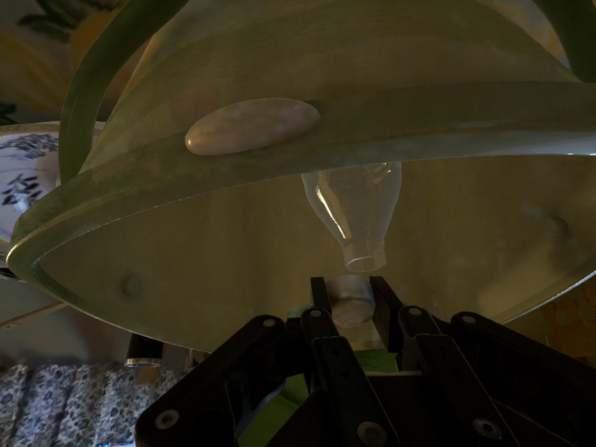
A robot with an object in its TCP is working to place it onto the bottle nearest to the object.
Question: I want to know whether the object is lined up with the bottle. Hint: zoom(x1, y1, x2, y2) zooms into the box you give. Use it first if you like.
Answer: zoom(280, 220, 410, 350)
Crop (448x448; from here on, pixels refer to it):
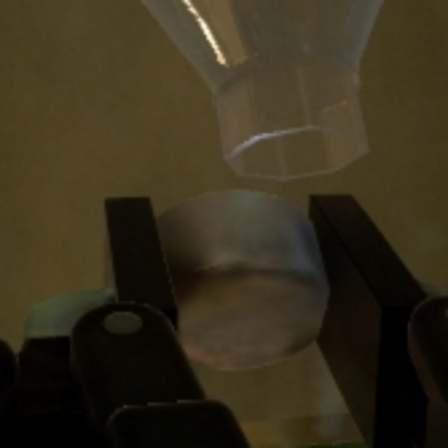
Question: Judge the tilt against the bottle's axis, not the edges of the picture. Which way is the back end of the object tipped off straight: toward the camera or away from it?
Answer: The back end is tipped toward the camera.
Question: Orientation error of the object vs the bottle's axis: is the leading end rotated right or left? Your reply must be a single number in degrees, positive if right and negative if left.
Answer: -3
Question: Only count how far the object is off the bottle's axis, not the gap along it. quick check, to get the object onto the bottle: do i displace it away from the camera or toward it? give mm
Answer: toward the camera, 4.2 mm
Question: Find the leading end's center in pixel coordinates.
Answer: [226, 244]
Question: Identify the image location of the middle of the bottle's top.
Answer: [296, 154]
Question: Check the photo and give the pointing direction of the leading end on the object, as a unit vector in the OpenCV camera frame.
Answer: [-0.02, -0.64, 0.77]
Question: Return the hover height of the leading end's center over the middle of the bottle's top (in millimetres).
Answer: 12.1 mm
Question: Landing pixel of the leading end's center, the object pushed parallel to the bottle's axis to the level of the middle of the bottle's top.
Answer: [218, 173]
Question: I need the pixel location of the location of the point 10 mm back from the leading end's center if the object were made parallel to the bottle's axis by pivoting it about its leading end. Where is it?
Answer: [234, 308]
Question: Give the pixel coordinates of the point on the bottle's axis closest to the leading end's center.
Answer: [308, 228]
